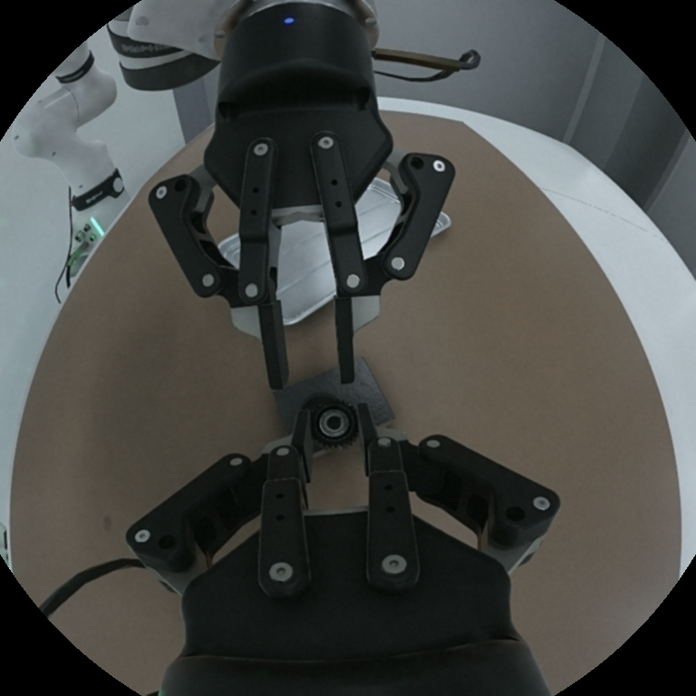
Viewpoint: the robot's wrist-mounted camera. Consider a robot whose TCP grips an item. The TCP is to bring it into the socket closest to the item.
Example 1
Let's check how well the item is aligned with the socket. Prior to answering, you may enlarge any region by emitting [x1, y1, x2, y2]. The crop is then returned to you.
[240, 350, 380, 490]
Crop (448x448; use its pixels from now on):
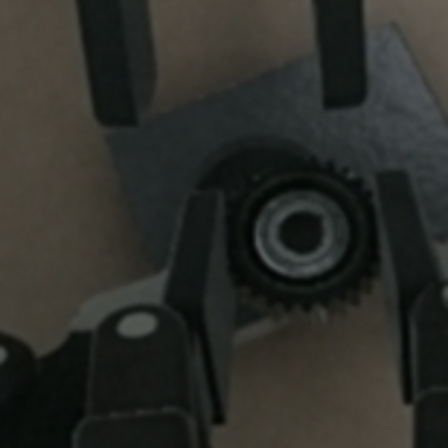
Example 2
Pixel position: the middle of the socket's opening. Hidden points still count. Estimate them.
[259, 204]
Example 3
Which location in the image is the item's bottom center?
[305, 252]
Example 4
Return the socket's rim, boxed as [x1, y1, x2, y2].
[185, 134, 335, 278]
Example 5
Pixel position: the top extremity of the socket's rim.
[262, 134]
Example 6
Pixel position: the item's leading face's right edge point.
[385, 252]
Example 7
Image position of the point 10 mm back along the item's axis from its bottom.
[302, 234]
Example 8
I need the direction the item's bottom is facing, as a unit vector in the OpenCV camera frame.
[0.02, 0.56, 0.83]
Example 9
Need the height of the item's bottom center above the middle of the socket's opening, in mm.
13
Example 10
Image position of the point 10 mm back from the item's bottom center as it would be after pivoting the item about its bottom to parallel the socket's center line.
[303, 239]
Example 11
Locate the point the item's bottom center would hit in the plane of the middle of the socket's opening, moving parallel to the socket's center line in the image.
[307, 267]
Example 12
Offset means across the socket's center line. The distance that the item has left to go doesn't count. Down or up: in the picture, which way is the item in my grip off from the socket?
down
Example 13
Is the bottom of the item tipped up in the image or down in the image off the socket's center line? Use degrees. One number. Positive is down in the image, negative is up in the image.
+4.7
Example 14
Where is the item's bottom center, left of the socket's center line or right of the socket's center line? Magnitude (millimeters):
10 mm right
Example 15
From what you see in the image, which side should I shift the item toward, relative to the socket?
The left
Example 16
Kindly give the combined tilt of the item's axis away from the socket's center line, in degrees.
5.0
